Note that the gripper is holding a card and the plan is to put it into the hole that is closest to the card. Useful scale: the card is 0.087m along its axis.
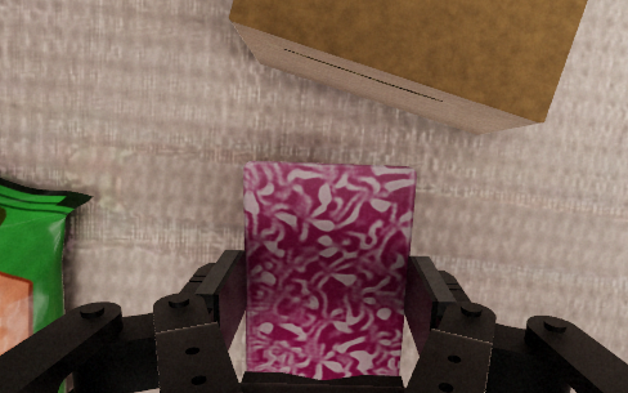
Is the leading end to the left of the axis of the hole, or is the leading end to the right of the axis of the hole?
left
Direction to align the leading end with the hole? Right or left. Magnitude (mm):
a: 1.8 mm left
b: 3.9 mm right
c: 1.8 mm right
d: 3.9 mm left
c
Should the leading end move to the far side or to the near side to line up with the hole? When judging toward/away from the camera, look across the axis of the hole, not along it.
far side
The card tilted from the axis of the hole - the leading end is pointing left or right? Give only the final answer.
left
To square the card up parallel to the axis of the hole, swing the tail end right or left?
left
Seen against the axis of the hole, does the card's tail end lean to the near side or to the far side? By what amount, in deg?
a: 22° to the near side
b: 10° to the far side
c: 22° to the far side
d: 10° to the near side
b
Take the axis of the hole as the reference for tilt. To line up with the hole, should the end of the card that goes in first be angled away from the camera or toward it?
away
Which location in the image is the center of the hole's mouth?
(363, 75)
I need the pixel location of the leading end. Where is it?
(330, 163)
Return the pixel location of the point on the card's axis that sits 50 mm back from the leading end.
(325, 302)
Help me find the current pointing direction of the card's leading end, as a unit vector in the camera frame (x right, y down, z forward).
[0.04, -0.96, -0.26]
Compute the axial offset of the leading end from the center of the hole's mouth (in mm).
32.4 mm
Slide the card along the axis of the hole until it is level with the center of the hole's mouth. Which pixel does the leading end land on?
(360, 66)
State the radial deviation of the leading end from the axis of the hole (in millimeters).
12.8 mm
